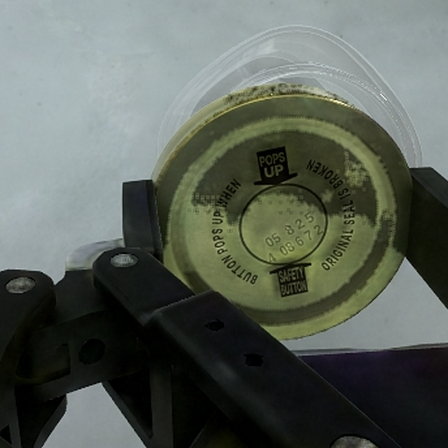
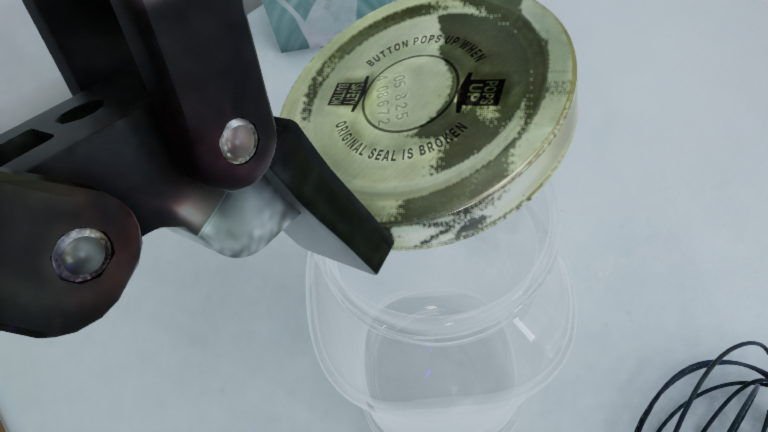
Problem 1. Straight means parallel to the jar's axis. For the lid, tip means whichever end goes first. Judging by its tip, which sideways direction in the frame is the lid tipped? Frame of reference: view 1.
Left
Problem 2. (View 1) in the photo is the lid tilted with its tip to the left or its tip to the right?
left
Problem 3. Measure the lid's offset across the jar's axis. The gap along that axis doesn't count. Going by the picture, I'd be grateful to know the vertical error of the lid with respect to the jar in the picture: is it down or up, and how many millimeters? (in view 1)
Down, 7.0 mm
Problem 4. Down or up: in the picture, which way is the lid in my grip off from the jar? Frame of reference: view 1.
down
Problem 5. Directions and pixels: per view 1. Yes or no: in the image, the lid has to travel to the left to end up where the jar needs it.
No
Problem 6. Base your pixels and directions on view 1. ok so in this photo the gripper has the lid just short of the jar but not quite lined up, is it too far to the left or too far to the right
too far to the left
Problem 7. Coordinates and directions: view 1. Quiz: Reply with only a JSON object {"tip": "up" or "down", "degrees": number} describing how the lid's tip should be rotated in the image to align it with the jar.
{"tip": "down", "degrees": 12}
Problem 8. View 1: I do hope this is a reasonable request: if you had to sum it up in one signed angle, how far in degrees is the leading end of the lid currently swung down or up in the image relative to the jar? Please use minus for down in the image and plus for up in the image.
+12°
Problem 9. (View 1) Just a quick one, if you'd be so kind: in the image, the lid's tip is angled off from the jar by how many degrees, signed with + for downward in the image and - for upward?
-12°
